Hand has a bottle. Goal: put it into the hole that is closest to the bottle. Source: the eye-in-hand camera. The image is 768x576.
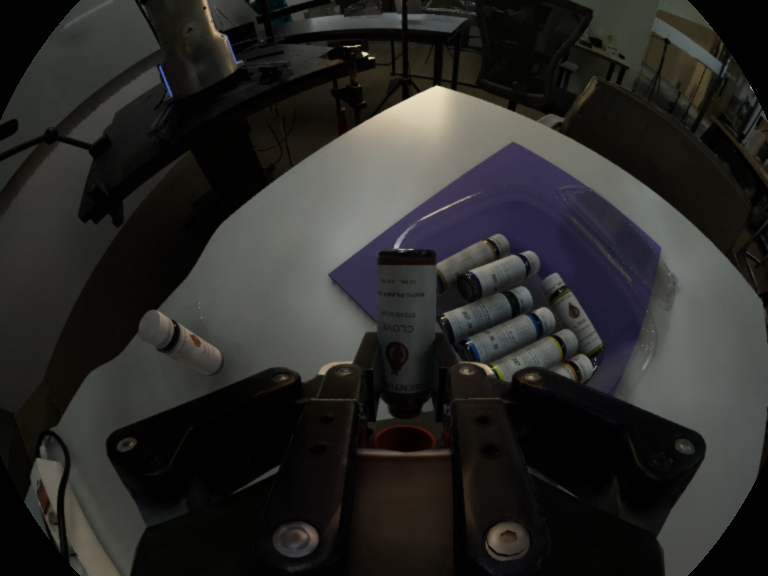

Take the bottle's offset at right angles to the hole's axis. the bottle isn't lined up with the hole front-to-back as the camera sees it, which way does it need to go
forward, toward the camera
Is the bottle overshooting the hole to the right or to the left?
left
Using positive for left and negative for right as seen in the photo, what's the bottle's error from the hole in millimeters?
+1 mm
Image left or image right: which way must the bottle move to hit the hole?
Image right
